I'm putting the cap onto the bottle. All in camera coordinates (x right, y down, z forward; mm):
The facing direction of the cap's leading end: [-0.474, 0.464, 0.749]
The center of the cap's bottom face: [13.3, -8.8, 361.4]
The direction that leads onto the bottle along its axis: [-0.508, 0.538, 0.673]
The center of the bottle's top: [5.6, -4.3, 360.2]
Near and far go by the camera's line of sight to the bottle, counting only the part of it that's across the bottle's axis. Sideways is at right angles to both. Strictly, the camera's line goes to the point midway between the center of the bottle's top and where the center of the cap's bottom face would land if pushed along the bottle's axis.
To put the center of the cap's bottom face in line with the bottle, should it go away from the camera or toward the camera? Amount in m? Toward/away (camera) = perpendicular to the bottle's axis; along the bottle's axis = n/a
Toward, 0.0067 m
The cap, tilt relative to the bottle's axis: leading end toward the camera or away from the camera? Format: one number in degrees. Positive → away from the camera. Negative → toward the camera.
+6.2
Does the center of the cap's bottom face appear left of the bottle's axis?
No
